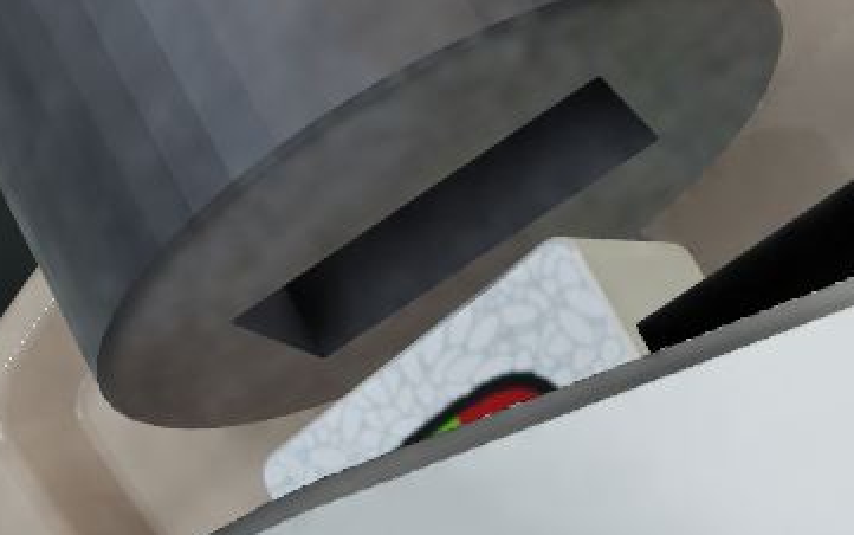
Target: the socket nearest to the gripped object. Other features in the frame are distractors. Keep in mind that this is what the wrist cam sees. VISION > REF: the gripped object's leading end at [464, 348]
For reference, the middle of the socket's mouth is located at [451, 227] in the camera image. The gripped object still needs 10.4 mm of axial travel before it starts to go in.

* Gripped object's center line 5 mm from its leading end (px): [491, 396]
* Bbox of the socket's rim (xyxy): [228, 75, 660, 359]
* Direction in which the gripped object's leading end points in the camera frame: [-0.46, -0.83, 0.32]
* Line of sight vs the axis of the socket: 70 degrees
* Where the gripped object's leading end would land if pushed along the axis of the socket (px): [409, 252]
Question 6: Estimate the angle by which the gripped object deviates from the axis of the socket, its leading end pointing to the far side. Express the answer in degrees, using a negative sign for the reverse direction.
-1
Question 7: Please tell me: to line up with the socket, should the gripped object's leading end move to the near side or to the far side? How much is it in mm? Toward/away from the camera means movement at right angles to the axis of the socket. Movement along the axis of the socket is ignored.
0.2 mm to the near side
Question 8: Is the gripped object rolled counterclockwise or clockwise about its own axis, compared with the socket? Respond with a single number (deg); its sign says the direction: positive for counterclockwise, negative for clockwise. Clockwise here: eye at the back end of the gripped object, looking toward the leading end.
16
